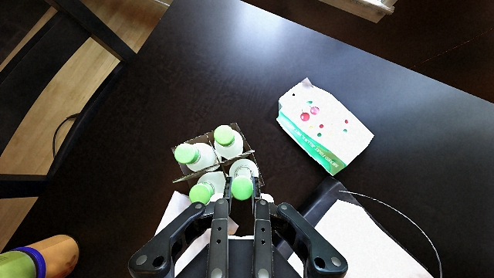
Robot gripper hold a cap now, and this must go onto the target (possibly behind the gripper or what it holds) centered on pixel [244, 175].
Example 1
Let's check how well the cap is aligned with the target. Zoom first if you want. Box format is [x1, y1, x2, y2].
[170, 140, 270, 240]
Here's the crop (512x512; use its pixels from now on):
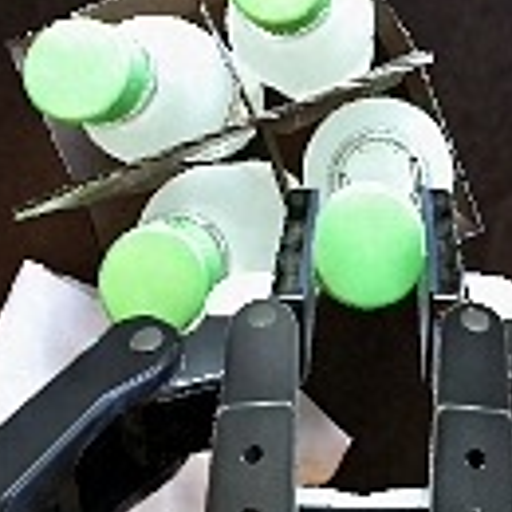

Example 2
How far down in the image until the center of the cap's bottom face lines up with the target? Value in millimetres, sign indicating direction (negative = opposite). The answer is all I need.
-12.2

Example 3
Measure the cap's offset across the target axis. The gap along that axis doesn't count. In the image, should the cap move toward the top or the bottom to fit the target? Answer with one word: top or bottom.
top

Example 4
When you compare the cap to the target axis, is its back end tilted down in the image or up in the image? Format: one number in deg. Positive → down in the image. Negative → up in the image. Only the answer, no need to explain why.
-1

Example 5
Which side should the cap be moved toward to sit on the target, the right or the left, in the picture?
right

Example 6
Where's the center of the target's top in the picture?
(381, 183)

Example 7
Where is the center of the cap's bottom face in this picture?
(368, 238)

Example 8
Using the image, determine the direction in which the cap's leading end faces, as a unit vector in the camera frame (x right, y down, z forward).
[-0.03, 0.20, 0.98]

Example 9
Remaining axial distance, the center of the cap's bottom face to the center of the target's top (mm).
Unclear from nearly end-on: about 0 to 7 mm. A look from the side would settle it.

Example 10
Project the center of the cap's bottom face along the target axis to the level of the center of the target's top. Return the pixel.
(368, 236)
